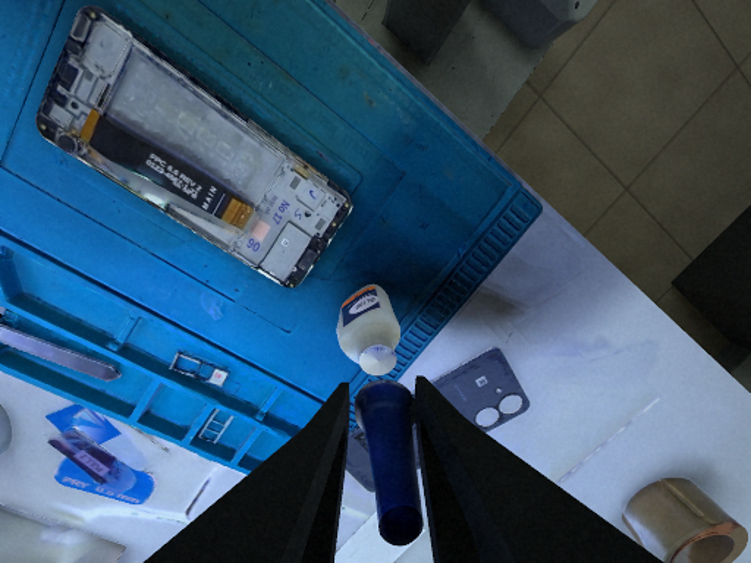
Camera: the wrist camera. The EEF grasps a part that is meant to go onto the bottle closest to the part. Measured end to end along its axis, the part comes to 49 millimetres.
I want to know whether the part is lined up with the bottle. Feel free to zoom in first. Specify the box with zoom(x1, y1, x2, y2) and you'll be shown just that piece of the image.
zoom(190, 213, 540, 563)
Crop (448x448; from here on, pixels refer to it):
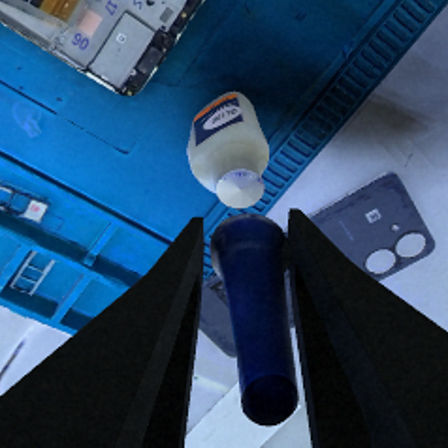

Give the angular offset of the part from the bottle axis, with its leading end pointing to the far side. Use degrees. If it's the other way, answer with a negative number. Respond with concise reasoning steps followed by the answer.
Leading end at [248, 245]
30 mm back along its center line: [260, 324]
If it were straight, that would be at [263, 343]
The difference has a component of 17.1 px to the near side
At about 3.43 px/mm, that's 17.1 / 3.43 = 5.0 mm
Its tail end leans asin(5.0 / 30) = 10° that way, so its leading end points to the far side
Answer: 10

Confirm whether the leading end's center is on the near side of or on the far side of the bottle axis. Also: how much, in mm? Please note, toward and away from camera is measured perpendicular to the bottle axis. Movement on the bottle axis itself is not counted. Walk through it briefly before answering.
Leading end at [248, 245], bottle at [240, 189]
Gap along the axis ≈ 28.9 mm
Pushed straight on, it lands at [239, 190]
Its miss has a component of 0.2 px to the far side
Scale that way ≈ 2.34 px/mm
Offset = 0.2 / 2.34 = 0.1 mm
Answer: Far side, 0.1 mm

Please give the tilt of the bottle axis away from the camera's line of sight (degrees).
33 degrees
